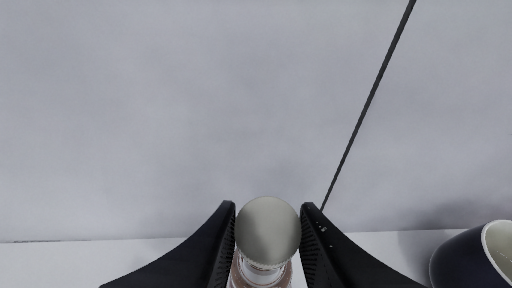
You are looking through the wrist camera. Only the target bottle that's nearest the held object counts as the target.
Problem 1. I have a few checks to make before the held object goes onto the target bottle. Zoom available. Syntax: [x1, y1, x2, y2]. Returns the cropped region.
[190, 158, 320, 288]
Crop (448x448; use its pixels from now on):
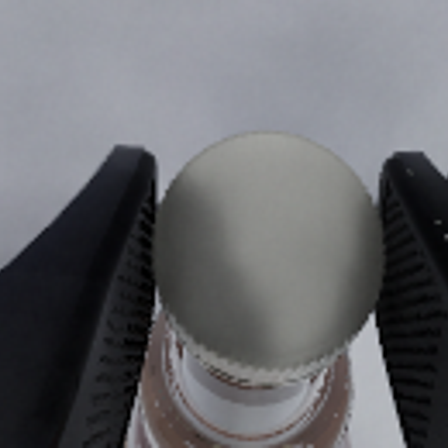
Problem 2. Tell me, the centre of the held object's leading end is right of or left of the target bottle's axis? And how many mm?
0.4 mm right
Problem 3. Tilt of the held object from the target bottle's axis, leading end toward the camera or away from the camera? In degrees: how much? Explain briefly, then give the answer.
If it were straight, the held object would be seen about 25° from end-on
It's seen about 13° from end-on
Its top leans 25 - 13 = 12° toward the camera, so its leading end points away from the camera
Answer: 12° away
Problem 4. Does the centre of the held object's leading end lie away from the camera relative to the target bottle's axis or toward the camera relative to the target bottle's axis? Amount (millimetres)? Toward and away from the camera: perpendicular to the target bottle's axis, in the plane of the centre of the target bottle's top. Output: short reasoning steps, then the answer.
Leading end at (264, 266), target bottle at (253, 314)
Gap along the axis ≈ 8.6 mm
Pushed straight on, it lands at (260, 291)
Its miss has a component of 24.8 px away from the camera
Scale that way ≈ 6.52 px/mm
Offset = 24.8 / 6.52 = 3.8 mm
Answer: 3.8 mm away
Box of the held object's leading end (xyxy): [157, 162, 372, 386]
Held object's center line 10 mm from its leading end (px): (267, 249)
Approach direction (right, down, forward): [-0.04, 0.71, 0.70]
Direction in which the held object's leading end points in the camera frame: [0.00, 0.55, 0.84]
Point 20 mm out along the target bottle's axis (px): (262, 255)
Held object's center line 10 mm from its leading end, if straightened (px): (269, 234)
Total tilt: 12°
